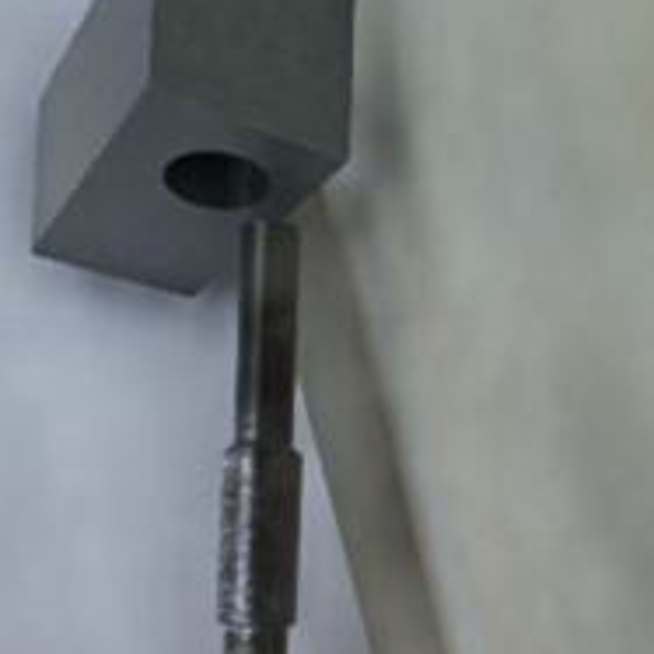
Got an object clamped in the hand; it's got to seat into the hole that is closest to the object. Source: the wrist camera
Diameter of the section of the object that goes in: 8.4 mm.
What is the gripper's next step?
Tilt the object's back end 8° to the near side, pivoting on its leading end. Shift the object 7.4 mm left and 5.9 mm to the near side. Then push it straight in.
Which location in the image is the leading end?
(271, 230)
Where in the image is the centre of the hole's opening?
(217, 181)
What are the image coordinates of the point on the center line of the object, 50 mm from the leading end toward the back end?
(256, 598)
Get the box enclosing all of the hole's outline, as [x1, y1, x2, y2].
[162, 151, 271, 209]
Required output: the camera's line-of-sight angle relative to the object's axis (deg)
72°
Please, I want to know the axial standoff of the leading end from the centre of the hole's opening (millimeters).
2.9 mm
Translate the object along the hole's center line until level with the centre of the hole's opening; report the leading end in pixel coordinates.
(272, 209)
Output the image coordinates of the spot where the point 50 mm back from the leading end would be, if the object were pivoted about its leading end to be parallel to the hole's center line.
(257, 594)
